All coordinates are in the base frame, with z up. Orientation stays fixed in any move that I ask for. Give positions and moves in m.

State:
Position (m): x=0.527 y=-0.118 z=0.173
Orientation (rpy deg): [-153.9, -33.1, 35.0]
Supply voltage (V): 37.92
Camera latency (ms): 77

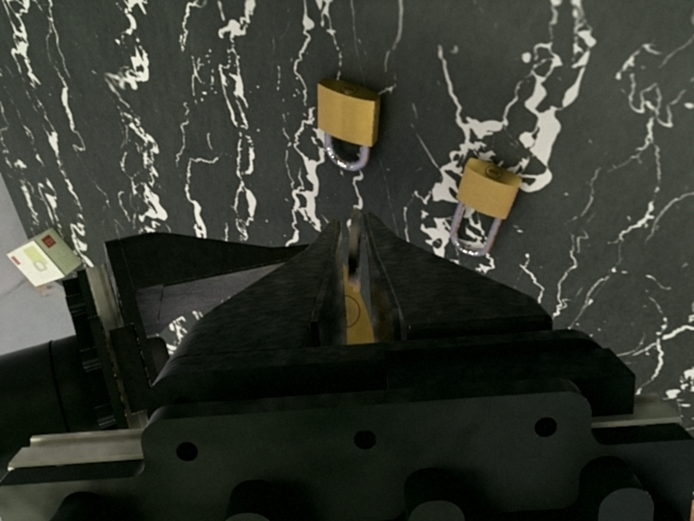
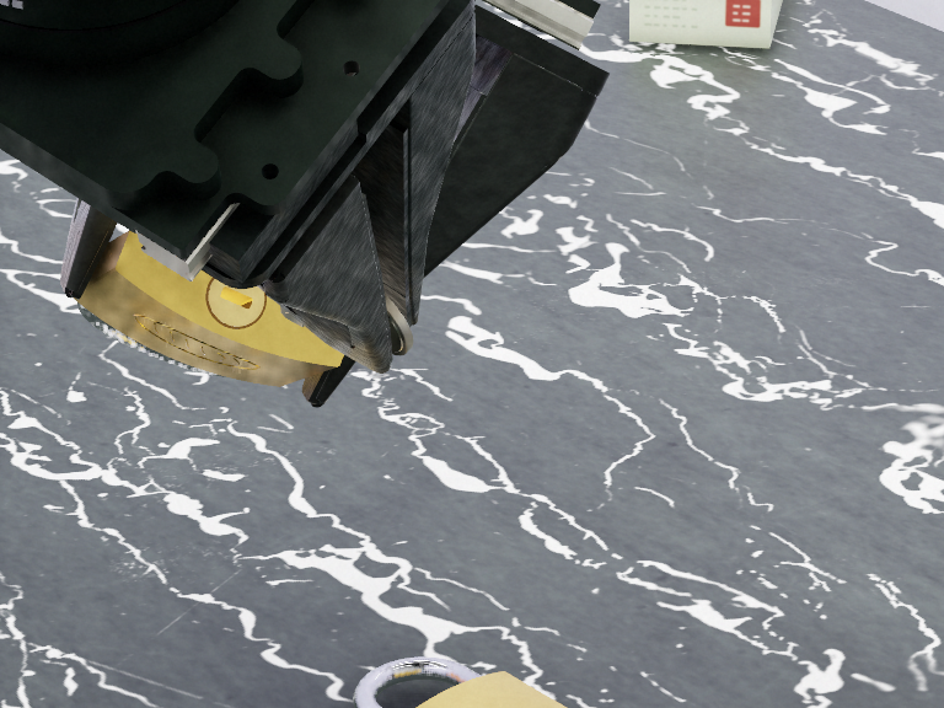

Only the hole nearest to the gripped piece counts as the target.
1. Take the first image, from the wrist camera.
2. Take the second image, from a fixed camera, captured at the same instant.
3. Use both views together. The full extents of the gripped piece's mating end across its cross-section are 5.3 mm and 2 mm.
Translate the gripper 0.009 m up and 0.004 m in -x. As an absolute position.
x=0.523 y=-0.118 z=0.182
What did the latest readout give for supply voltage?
37.92 V
